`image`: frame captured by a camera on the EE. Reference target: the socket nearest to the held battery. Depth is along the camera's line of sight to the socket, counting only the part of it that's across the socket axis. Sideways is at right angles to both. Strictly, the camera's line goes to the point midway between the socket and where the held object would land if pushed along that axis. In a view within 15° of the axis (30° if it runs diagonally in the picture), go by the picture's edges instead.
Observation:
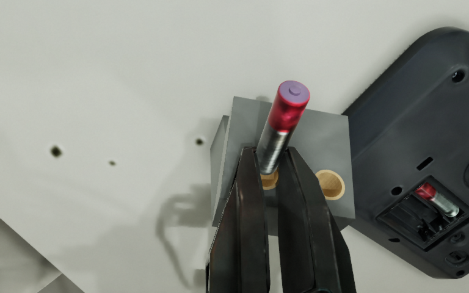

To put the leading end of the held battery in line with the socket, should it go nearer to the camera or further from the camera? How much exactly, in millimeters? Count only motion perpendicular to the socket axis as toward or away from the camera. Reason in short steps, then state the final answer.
Leading end at (264, 165), socket at (264, 174)
Gap along the axis ≈ 3.4 mm
Pushed straight in, it lands at (262, 169)
Its miss has a component of 3.5 px further from the camera
Scale that way ≈ 2.11 px/mm
Offset = 3.5 / 2.11 = 1.7 mm
Answer: 1.7 mm nearer
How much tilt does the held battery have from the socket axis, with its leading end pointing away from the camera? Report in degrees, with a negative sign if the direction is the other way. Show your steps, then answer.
If it were straight, the held battery would be seen about 30° from end-on
It's seen about 35° from end-on
Its tail end leans 35 - 30 = 5° further from the camera, so its leading end points nearer to the camera
Answer: -5
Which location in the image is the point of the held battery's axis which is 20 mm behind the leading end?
(276, 136)
